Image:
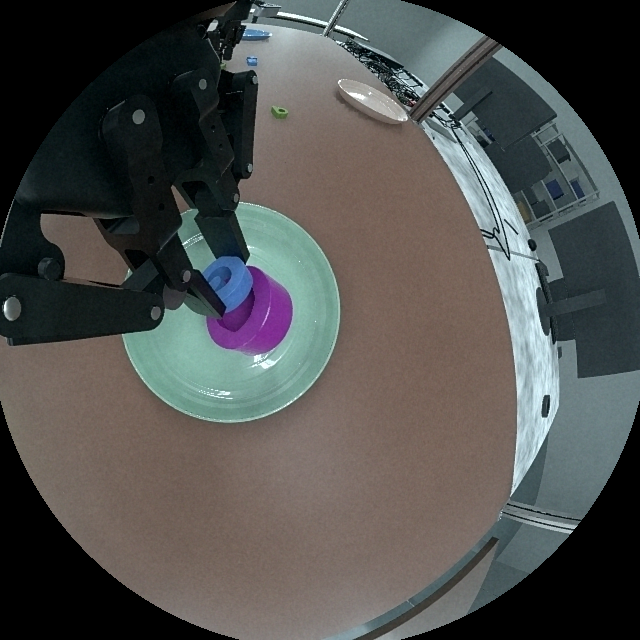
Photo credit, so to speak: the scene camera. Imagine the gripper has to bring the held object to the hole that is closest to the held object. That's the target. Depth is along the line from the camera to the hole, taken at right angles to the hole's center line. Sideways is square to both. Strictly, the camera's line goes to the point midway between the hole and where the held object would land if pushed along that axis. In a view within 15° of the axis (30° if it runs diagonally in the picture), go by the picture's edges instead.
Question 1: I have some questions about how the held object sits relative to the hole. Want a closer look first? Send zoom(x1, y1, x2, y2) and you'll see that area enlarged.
zoom(150, 230, 300, 380)
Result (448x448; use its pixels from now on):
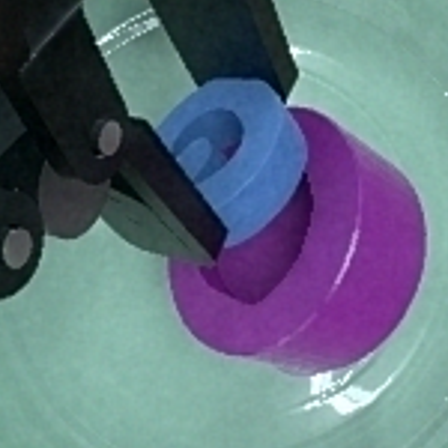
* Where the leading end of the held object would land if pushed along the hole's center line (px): [262, 187]

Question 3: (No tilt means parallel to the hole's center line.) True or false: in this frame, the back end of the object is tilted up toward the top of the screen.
True

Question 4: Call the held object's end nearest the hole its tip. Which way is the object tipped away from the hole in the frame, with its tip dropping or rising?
dropping

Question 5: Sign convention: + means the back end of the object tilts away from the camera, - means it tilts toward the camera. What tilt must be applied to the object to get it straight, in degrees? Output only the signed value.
+5.9

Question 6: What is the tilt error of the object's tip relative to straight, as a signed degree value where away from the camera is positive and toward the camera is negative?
+5.9°
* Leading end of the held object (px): [238, 174]
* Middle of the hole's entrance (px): [252, 224]
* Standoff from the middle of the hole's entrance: 7.6 mm
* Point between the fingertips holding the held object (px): [215, 159]
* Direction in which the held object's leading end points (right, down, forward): [0.16, 0.42, 0.89]
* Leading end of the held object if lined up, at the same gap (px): [227, 213]

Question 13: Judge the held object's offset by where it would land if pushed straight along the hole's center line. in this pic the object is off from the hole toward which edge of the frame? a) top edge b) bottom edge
a

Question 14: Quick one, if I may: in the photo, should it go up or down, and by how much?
Down, 7.9 mm
